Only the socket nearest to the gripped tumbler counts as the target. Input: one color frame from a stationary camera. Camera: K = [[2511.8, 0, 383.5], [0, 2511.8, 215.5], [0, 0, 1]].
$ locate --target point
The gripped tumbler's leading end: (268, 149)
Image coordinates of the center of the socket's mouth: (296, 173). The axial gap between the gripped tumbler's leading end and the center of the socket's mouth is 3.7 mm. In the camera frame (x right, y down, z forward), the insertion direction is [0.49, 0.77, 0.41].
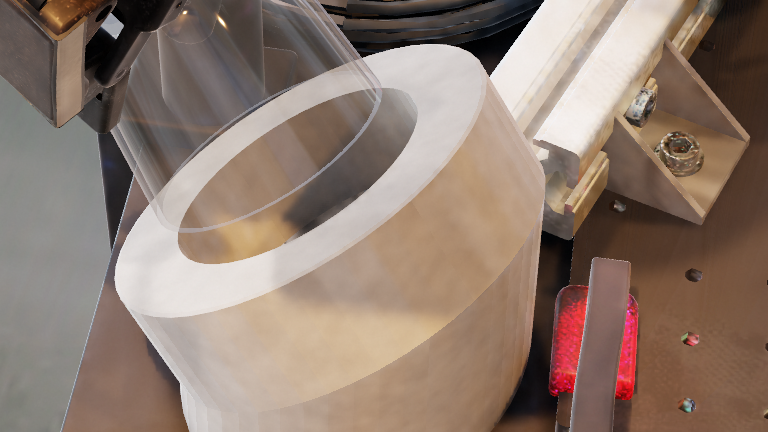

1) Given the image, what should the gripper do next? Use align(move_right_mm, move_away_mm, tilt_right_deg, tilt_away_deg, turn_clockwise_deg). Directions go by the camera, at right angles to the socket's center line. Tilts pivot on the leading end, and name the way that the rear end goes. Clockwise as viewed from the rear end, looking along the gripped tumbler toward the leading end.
align(3.0, -18.2, 0, -1, 0)
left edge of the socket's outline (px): (179, 249)
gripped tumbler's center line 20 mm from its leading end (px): (233, 96)
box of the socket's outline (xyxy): [177, 88, 416, 264]
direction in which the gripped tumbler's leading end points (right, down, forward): [0.49, 0.77, 0.40]
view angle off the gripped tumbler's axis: 68.8 degrees
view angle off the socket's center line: 67.5 degrees
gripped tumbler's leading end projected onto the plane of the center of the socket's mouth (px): (274, 159)
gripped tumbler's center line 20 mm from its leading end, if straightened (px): (233, 96)
